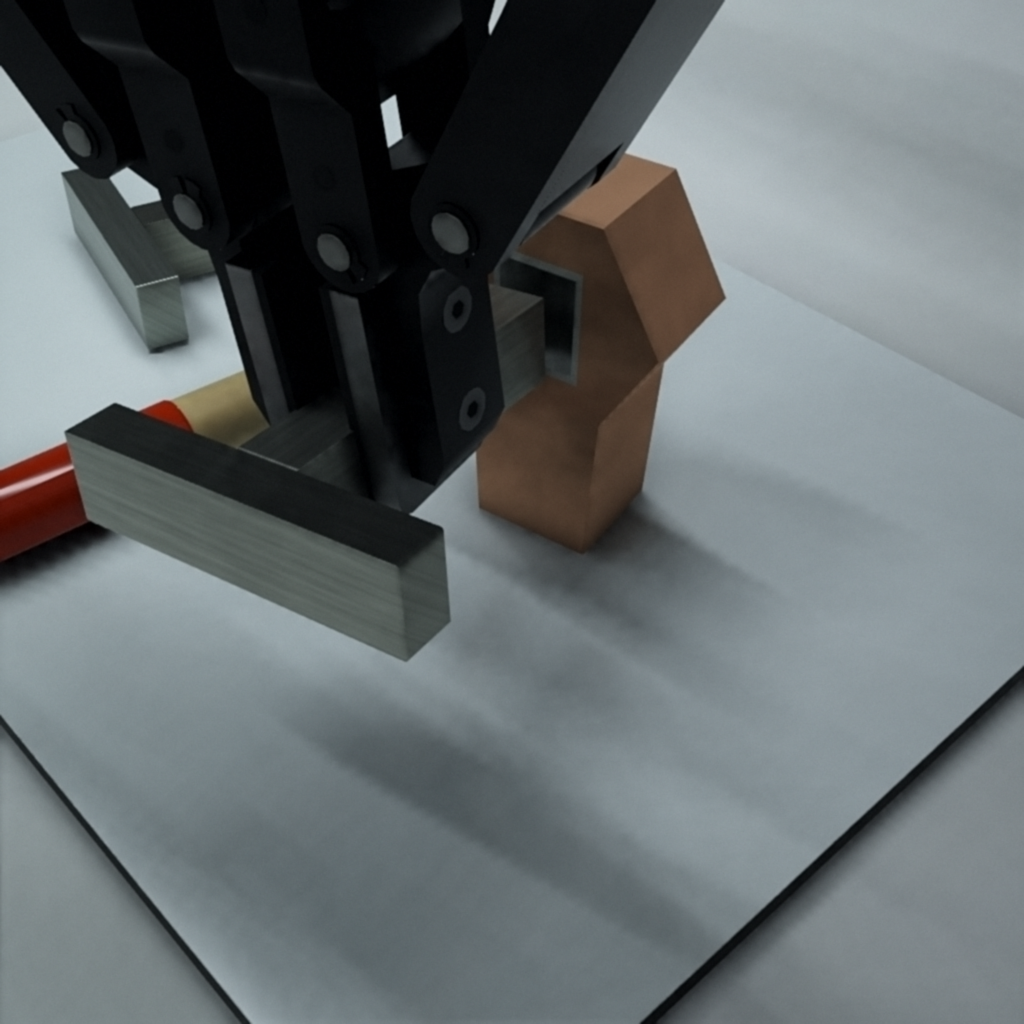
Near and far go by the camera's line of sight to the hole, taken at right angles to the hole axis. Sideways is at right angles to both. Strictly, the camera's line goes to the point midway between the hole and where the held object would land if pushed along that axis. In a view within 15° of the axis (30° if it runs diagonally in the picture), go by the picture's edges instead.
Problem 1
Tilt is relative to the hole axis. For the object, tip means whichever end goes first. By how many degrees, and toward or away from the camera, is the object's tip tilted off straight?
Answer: 3 degrees, away from the camera.
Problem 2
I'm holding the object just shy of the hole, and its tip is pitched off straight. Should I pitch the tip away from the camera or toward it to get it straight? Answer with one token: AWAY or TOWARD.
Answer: TOWARD
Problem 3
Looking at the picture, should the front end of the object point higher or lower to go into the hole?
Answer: higher
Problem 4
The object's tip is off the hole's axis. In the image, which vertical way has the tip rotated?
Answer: Down
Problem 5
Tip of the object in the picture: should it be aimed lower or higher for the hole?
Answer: higher
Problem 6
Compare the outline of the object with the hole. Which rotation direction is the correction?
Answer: Clockwise
